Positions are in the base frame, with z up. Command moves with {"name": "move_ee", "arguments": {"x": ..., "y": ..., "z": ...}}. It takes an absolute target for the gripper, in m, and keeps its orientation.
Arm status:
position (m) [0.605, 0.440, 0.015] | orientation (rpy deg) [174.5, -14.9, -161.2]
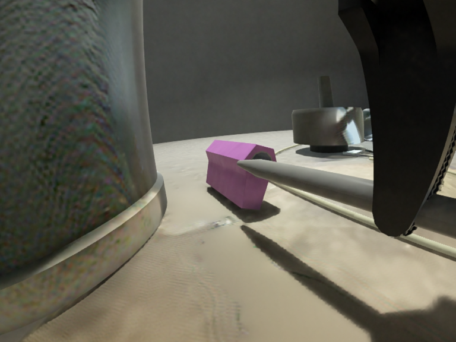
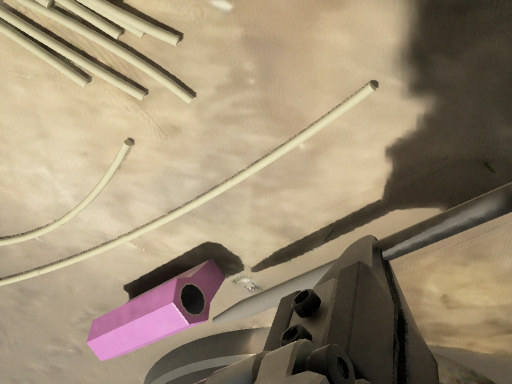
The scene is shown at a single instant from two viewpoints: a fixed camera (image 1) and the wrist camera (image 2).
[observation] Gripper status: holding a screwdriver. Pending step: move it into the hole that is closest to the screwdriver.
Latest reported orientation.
[174.5, -14.9, -161.2]
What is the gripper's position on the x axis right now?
0.605 m
